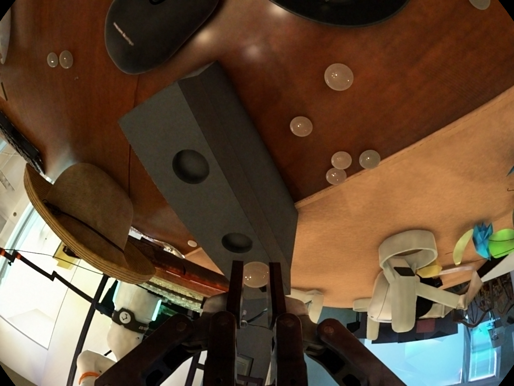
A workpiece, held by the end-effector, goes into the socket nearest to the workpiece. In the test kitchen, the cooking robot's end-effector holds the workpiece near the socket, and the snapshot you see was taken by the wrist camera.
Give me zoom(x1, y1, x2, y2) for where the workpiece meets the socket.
zoom(170, 200, 290, 320)
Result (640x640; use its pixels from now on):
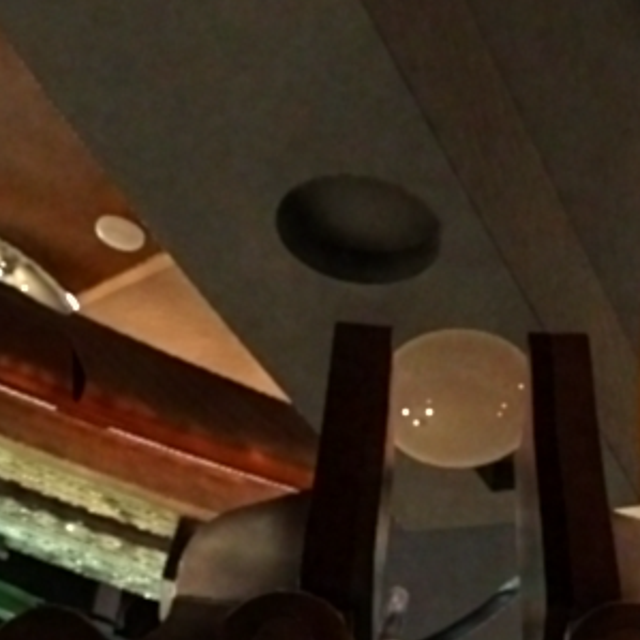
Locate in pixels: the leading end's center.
[458, 377]
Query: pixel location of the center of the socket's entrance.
[358, 232]
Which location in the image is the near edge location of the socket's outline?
[364, 174]
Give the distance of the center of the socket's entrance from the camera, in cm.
15.1 cm
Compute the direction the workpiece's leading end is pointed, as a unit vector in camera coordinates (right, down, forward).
[0.01, -0.35, 0.93]
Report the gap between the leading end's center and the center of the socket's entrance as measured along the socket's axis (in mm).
19.8
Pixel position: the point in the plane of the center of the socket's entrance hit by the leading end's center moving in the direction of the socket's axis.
[472, 254]
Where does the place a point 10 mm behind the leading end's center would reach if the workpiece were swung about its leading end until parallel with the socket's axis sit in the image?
[450, 447]
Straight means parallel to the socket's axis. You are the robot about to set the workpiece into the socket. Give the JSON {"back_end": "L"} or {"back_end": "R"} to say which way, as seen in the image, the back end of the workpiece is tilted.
{"back_end": "R"}
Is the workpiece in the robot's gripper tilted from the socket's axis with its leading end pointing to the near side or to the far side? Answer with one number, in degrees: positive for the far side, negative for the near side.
15
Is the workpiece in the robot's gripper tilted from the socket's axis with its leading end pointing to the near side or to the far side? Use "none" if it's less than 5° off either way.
far side
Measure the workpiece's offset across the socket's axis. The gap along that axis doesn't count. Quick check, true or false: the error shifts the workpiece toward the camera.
False
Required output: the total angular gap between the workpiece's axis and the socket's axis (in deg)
15
